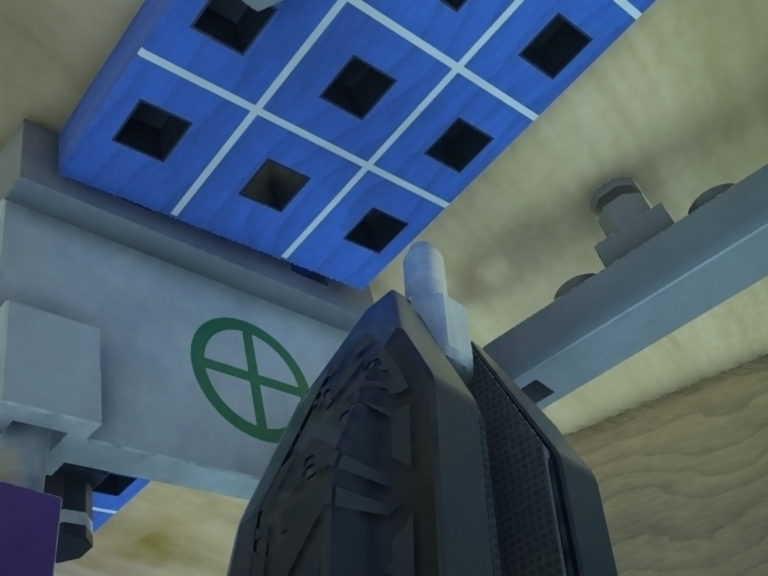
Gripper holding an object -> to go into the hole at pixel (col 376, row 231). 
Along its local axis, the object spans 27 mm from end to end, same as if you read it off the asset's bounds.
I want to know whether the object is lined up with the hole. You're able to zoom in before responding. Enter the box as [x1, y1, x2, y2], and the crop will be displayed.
[250, 0, 560, 310]
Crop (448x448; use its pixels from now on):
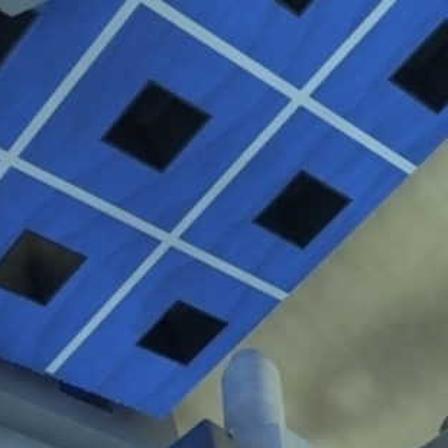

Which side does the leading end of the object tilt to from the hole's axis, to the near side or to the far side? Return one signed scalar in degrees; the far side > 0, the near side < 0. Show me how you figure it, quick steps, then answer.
Leading end at (248, 361)
10 mm back along its center line: (254, 423)
If it were straight, that would be at (272, 428)
The difference has a component of 8.8 px to the near side
At about 5.87 px/mm, that's 8.8 / 5.87 = 1.5 mm
Its back end leans asin(1.5 / 10) = 9° that way, so its leading end points to the far side
=> 9

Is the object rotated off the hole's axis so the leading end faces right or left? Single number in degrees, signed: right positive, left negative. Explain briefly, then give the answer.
Leading end at (248, 361)
10 mm back along its center line: (254, 423)
If it were straight, that would be at (272, 428)
The difference has a component of 15.8 px left
At about 9.52 px/mm, that's 15.8 / 9.52 = 1.7 mm
Its back end leans asin(1.7 / 10) = 10° that way, so its leading end points right
=> 10

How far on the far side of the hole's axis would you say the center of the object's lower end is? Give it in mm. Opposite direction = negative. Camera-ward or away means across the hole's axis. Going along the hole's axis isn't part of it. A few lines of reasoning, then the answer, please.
Leading end at (248, 361), hole at (182, 334)
Gap along the axis ≈ 14.6 mm
Pushed straight in, it lands at (217, 273)
Its miss has a component of 45.6 px to the near side
Scale that way ≈ 5.82 px/mm
Offset = 45.6 / 5.82 = 7.8 mm
=> -7.8
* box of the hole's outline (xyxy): [138, 302, 226, 364]
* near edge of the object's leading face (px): (243, 344)
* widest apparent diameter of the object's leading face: 47 px
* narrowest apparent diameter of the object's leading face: 35 px
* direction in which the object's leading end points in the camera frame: [-0.03, -0.68, 0.73]
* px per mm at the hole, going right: 8.1
